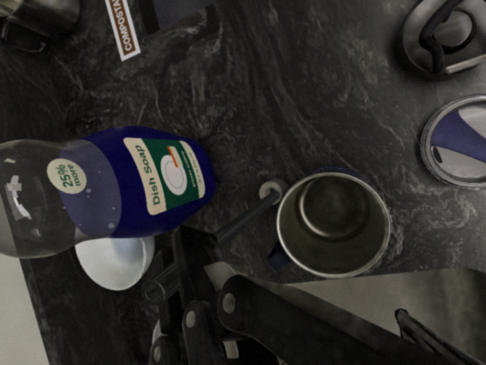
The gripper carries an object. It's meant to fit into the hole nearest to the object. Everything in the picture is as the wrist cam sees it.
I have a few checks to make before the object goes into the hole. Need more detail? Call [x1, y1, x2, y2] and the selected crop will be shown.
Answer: [230, 140, 330, 240]
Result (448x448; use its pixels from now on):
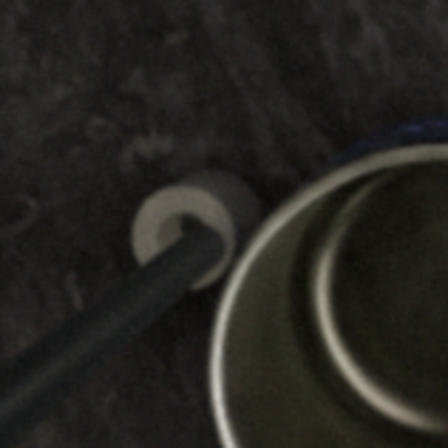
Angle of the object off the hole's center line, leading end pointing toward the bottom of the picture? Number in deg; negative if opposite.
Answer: -1
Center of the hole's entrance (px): [182, 238]
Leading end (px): [204, 246]
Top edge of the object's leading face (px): [205, 225]
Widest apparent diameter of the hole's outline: 55 px
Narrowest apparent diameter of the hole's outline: 52 px
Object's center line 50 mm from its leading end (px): [153, 288]
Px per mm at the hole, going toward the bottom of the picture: 4.0
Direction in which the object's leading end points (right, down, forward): [0.32, -0.13, 0.94]
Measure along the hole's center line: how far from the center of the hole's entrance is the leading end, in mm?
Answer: Unclear from this far: probably 0 to 16 mm. A closer look would settle it.
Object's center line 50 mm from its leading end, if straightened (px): [155, 285]
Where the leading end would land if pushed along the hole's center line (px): [206, 245]
